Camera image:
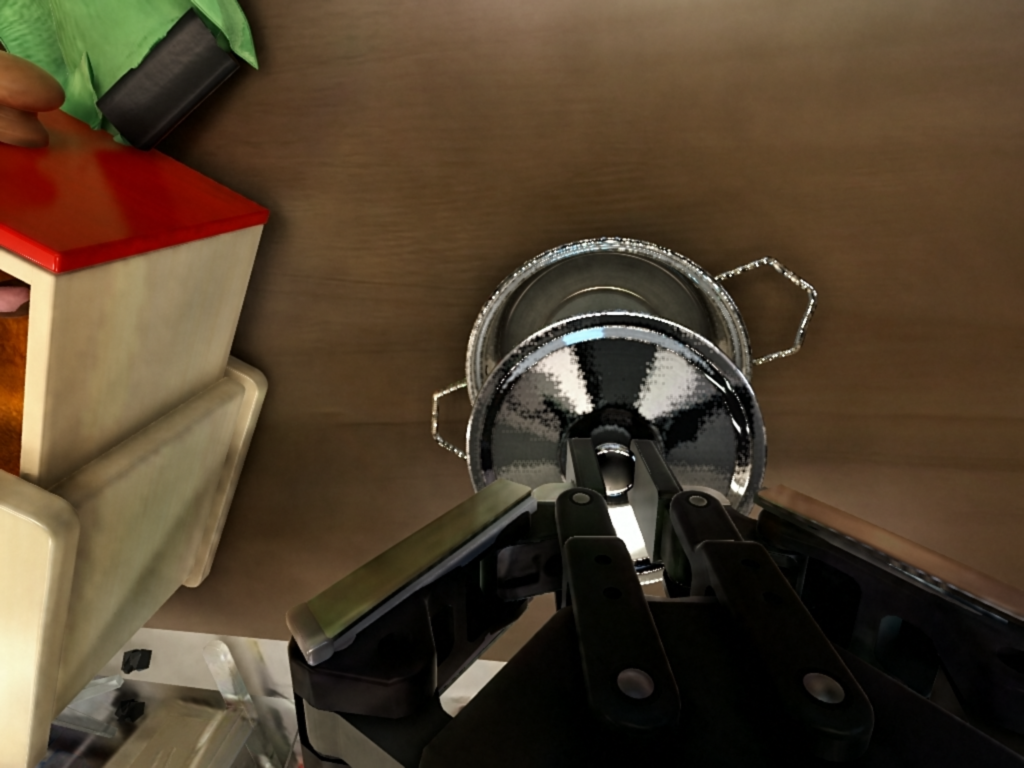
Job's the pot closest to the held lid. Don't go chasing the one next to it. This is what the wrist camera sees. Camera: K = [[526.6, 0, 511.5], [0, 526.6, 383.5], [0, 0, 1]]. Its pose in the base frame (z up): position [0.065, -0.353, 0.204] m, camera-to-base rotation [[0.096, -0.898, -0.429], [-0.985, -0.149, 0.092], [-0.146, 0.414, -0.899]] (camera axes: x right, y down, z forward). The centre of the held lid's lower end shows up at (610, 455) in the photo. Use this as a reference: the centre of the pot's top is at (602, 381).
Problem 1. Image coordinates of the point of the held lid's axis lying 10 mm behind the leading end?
(611, 468)
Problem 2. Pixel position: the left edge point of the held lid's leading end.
(467, 457)
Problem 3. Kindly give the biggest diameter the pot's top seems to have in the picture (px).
287
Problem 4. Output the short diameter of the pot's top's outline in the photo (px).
257
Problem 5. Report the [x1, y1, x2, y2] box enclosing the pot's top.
[466, 237, 753, 497]
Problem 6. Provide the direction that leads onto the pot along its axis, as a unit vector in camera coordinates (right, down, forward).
[0.15, -0.41, 0.90]
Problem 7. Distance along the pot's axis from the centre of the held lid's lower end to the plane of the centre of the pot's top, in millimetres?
19 mm
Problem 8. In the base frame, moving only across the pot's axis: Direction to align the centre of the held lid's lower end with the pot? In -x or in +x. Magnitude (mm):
18 mm +x
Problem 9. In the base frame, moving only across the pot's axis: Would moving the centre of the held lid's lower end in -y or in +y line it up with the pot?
+y
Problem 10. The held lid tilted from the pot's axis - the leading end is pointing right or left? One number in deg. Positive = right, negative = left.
-1
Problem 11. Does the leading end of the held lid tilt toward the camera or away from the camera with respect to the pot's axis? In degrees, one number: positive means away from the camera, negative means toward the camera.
+9
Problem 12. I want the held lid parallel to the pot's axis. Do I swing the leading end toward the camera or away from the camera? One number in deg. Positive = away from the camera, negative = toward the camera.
-9
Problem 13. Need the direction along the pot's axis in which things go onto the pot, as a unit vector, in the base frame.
[0.00, 0.00, -1.00]
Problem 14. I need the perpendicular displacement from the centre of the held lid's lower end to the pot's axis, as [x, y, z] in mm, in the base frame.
[18.1, 5.4, 0.0]
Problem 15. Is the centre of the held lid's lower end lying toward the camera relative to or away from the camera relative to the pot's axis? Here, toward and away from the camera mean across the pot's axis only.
Away
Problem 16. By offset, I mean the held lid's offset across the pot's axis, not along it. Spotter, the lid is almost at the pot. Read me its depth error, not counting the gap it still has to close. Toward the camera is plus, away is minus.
-19 mm
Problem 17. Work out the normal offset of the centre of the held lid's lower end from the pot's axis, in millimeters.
19
